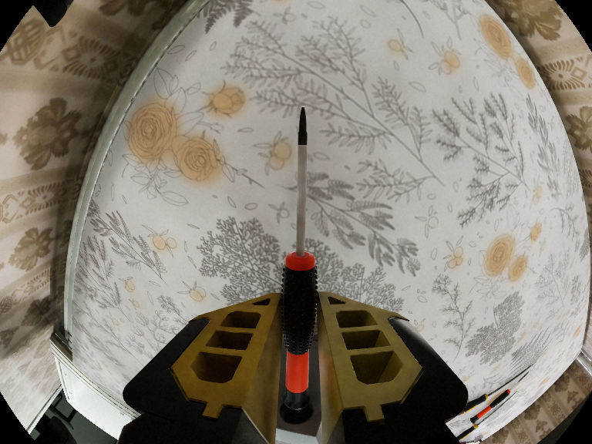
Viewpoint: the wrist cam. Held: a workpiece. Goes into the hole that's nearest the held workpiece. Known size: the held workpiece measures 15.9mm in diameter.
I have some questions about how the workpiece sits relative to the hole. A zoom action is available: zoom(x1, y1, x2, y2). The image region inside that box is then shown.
zoom(220, 314, 350, 444)
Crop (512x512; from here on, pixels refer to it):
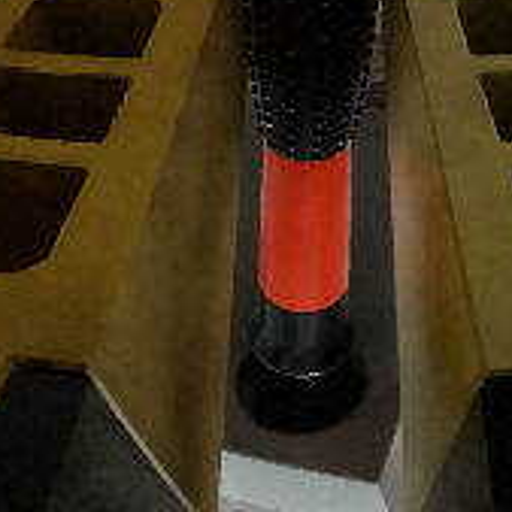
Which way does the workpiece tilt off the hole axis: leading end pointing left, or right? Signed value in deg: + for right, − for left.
-10
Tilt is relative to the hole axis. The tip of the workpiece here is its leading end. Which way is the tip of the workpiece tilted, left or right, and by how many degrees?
Left, 10 degrees
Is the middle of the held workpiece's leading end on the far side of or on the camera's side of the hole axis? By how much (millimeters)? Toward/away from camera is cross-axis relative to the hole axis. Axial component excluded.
far side, 6 mm
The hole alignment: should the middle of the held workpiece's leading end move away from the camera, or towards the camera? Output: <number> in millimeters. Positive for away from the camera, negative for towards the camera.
-6
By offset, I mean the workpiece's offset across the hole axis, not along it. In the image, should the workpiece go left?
Yes
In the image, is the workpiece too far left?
No
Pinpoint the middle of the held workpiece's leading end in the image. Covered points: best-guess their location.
[301, 336]
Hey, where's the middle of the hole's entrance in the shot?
[301, 378]
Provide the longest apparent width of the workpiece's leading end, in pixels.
108 px
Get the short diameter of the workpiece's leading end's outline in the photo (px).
84 px
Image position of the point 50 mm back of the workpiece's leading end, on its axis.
[307, 121]
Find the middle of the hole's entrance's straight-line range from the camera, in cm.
14.9 cm
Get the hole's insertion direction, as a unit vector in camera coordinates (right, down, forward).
[0.17, 0.94, 0.29]
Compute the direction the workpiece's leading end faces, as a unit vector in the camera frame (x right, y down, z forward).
[-0.01, 0.96, 0.28]
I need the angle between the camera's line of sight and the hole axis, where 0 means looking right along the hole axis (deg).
29°
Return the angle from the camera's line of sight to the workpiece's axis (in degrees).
30°
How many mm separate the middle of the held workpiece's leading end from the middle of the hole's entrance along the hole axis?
2 mm
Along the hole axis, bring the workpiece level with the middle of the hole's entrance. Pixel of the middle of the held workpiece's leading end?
[304, 344]
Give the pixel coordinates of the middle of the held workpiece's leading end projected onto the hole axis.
[298, 371]
